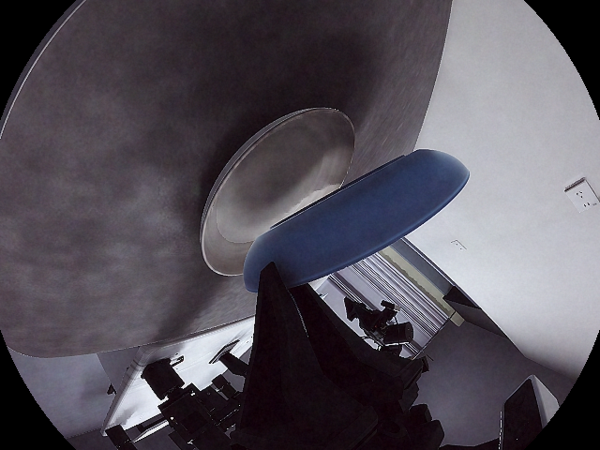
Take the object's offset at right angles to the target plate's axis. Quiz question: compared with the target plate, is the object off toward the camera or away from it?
Toward it
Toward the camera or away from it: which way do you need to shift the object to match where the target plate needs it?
Away
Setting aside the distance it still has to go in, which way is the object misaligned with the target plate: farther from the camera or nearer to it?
Nearer
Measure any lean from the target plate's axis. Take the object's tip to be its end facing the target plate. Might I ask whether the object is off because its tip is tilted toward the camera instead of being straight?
Yes
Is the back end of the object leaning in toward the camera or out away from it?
away
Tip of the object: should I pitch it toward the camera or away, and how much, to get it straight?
Away, 19.8°
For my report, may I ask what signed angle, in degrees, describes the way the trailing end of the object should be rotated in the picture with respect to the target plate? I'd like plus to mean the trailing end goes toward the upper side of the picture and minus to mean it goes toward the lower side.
+22.3°
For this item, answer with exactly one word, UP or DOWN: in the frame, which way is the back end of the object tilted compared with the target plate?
DOWN
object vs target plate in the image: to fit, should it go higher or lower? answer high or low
low
